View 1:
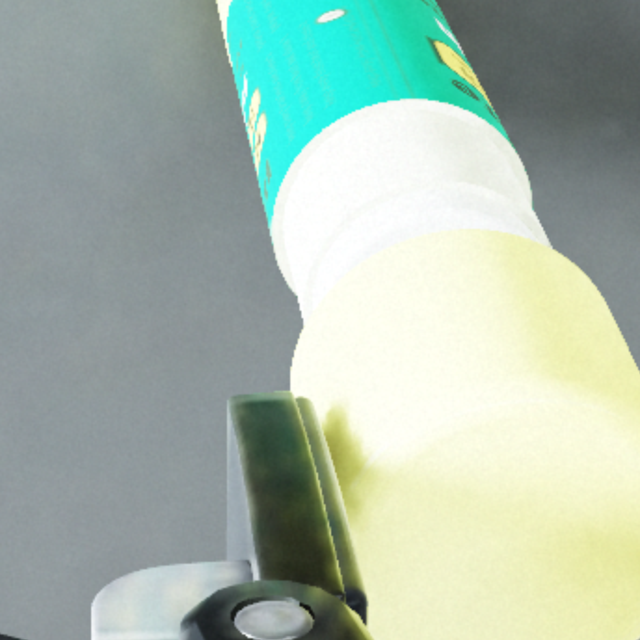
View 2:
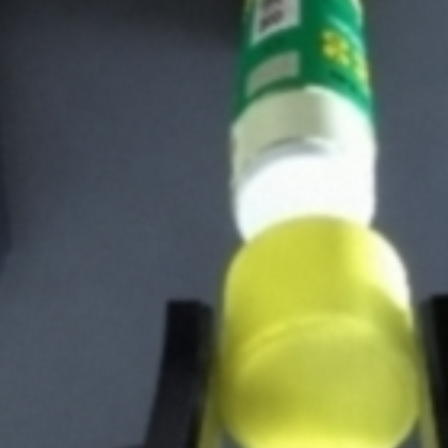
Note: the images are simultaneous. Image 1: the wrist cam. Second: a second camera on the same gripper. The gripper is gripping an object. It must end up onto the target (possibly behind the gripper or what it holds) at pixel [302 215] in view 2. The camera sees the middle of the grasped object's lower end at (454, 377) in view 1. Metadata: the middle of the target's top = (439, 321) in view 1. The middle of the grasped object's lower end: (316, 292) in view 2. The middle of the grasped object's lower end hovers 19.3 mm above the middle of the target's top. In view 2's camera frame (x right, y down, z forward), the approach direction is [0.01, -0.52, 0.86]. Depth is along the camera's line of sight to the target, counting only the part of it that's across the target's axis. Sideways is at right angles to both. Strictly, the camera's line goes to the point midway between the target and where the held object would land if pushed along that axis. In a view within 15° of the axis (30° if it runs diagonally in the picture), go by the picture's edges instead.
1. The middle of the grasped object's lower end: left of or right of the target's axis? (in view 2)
right
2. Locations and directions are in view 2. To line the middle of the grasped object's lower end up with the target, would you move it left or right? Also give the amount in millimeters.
left, 2.3 mm
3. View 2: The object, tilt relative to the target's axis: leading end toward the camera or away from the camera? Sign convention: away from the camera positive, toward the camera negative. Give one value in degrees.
1
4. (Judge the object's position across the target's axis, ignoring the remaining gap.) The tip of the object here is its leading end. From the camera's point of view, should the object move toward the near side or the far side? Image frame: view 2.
Toward the near side.
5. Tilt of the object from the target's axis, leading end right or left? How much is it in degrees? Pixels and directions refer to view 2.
0°
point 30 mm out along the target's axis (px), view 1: (495, 472)
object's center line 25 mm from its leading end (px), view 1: (504, 524)
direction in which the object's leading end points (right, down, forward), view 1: [-0.03, -0.50, 0.87]
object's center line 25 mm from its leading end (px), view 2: (319, 385)
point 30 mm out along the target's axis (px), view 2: (302, 310)
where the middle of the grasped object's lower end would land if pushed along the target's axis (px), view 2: (315, 233)
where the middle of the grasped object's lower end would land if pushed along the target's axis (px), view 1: (421, 287)
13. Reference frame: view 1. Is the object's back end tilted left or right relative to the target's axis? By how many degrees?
left, 1°
